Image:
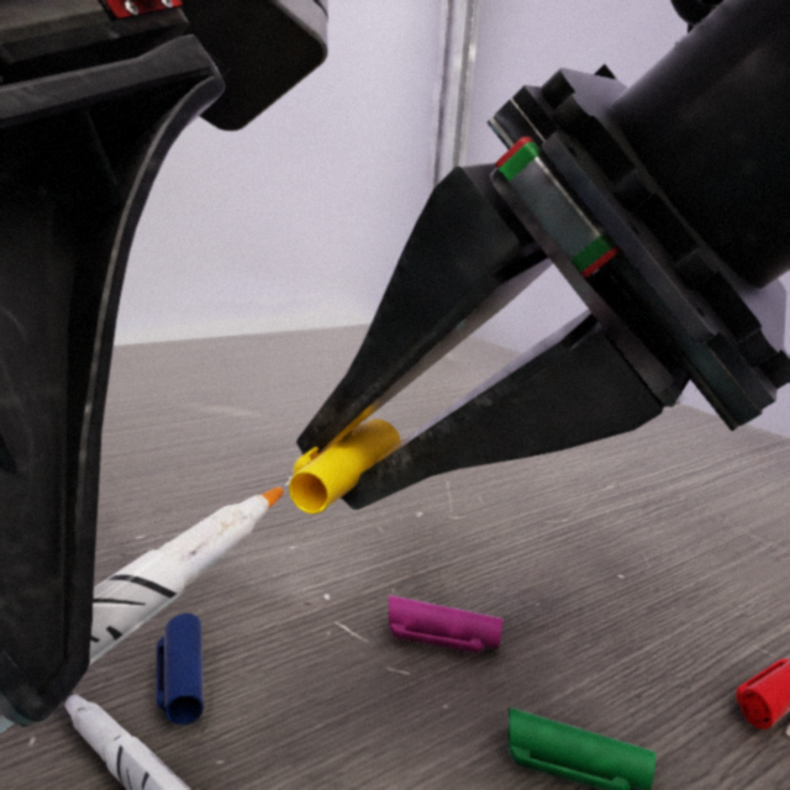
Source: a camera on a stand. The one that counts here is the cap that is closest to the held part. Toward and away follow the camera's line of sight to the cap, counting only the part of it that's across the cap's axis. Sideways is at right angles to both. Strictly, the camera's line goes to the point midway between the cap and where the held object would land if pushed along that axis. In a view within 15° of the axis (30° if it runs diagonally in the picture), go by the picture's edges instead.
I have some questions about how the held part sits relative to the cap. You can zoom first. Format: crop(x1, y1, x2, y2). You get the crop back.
crop(170, 400, 380, 610)
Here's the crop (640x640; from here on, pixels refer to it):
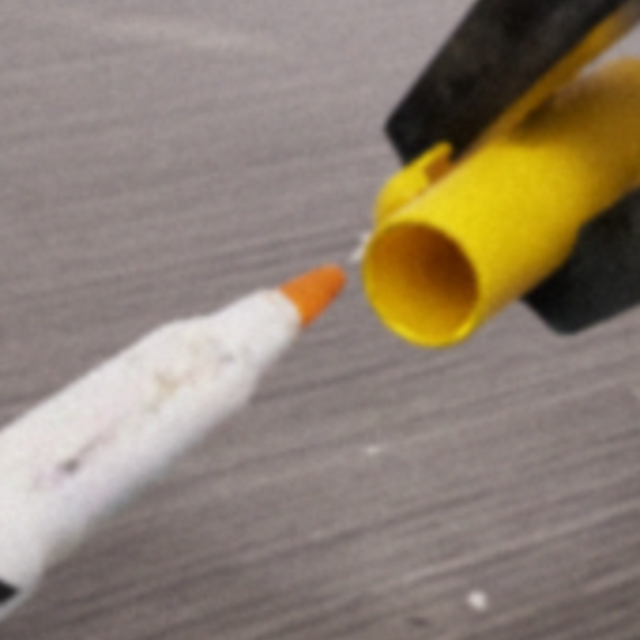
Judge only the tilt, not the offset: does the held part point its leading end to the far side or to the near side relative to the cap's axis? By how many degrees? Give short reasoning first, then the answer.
If it were straight, the held part would be seen about 38° from end-on
It's seen about 46° from end-on
Its back end leans 46 - 38 = 8° to the far side, so its leading end points to the near side
So: near side, 8°
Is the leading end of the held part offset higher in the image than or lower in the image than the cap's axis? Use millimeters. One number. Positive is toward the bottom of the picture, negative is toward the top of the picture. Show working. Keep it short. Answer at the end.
Leading end at [339, 273], cap at [421, 282]
Gap along the axis ≈ 8.5 mm
Pushed straight in, it lands at [396, 233]
Its miss has a component of 54.9 px toward the top of the picture
Scale that way ≈ 13.28 px/mm
Offset = 54.9 / 13.28 = 4.1 mm
So: -4.1
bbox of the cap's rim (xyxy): [368, 226, 475, 339]
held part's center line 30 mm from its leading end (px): [53, 478]
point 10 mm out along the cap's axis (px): [354, 333]
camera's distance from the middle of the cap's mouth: 18.7 cm
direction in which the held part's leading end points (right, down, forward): [0.48, -0.33, 0.81]
